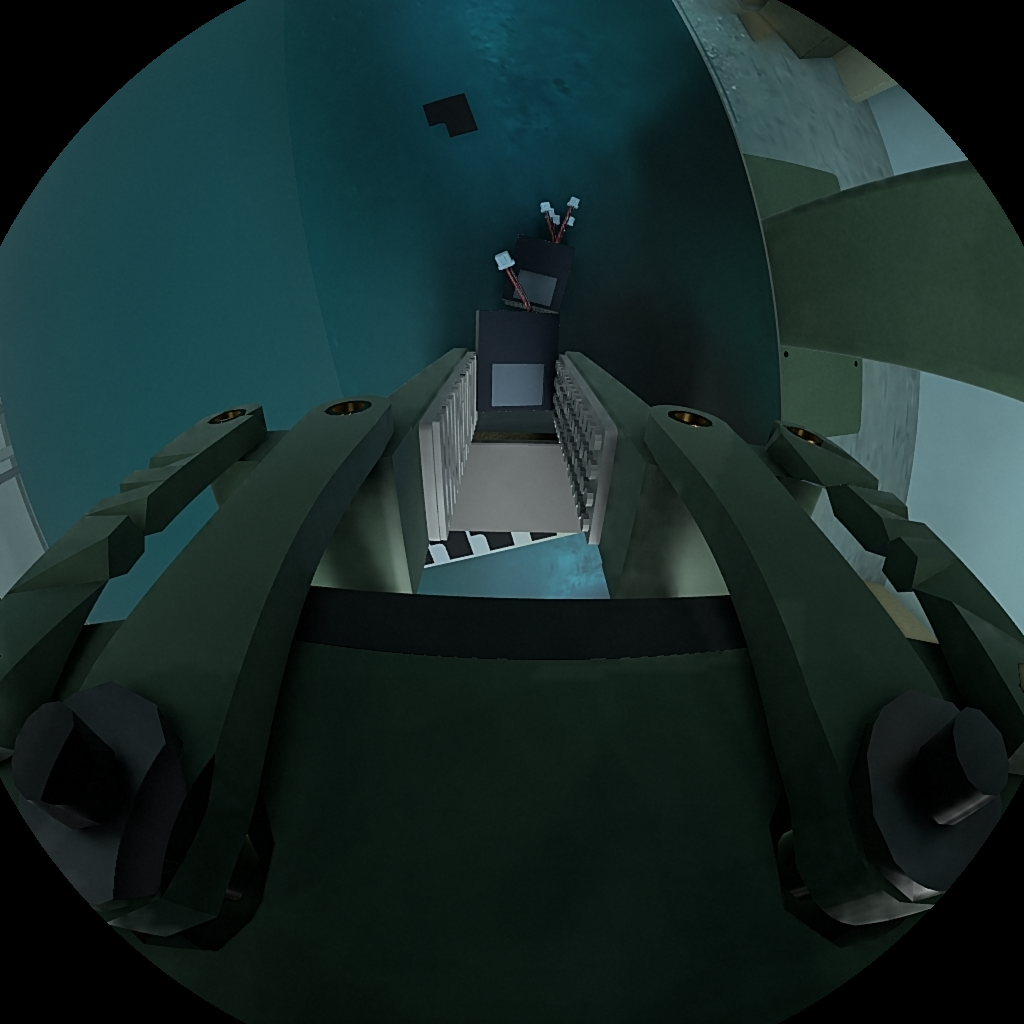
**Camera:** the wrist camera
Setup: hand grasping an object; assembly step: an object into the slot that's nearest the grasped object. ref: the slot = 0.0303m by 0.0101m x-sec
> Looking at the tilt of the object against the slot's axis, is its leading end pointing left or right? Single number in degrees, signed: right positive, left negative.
-1
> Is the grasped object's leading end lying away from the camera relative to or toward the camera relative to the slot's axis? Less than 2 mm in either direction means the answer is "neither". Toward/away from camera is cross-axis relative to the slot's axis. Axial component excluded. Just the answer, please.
toward
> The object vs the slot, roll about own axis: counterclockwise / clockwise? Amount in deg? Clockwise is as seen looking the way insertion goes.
counterclockwise, 17 degrees
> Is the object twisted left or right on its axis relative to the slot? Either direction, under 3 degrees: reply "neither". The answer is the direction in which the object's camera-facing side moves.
right
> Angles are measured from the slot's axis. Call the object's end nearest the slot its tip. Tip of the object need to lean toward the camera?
Yes
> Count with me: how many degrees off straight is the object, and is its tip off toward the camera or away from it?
2 degrees, away from the camera.
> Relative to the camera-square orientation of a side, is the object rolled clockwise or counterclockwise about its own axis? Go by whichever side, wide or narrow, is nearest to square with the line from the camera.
counterclockwise
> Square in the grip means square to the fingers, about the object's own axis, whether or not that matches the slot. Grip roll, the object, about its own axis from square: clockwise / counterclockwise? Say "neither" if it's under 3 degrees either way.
counterclockwise
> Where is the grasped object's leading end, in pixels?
[515, 409]
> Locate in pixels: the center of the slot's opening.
[516, 436]
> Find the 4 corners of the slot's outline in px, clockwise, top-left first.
[472, 432], [559, 433], [562, 440], [469, 439]
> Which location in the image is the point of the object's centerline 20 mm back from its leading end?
[517, 345]
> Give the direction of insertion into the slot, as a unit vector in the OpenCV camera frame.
[-0.01, 0.91, 0.41]
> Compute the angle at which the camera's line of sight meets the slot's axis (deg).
76 degrees
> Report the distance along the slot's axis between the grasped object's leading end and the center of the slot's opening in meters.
0.0103 m
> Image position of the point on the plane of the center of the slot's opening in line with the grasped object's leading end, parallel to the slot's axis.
[514, 441]
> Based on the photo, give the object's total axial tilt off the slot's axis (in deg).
2 degrees
